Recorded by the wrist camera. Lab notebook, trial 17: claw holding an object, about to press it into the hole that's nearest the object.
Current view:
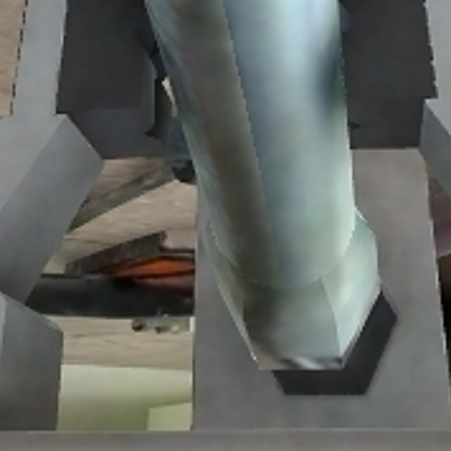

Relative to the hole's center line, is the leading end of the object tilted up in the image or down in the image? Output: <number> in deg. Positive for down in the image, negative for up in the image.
13

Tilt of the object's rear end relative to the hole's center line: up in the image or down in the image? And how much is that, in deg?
up, 13 deg
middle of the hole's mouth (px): (319, 312)
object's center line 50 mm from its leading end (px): (274, 148)
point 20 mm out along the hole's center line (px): (314, 296)
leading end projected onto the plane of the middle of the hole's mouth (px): (308, 316)
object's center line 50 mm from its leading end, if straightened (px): (275, 235)

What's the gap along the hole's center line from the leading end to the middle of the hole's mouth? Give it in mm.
Can't tell exactly when looking along the axis: roughly 15 to 37 mm. A side view would help.
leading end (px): (300, 296)
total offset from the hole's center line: 2.2 mm
